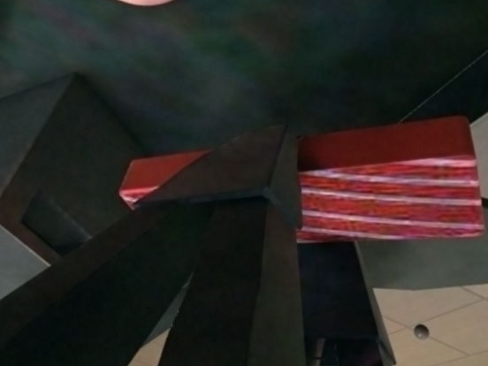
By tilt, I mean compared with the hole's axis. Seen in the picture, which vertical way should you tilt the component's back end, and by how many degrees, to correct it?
Up, 4°
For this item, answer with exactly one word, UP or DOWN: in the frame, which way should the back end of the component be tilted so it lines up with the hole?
UP
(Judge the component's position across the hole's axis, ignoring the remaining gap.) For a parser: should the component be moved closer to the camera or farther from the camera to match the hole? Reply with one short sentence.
It should be moved closer to the camera.
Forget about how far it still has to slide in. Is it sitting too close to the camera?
No
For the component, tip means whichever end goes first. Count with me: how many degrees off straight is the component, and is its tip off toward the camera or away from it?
2 degrees, toward the camera.
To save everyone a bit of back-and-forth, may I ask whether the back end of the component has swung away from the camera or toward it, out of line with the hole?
Away
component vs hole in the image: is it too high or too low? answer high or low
high
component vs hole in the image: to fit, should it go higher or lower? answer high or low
low
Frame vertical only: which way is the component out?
Toward the top
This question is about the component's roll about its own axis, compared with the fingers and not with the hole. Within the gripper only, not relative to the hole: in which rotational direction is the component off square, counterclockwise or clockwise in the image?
Counterclockwise
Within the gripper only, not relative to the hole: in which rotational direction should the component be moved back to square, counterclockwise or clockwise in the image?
Clockwise
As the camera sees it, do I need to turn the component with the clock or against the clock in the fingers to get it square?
with
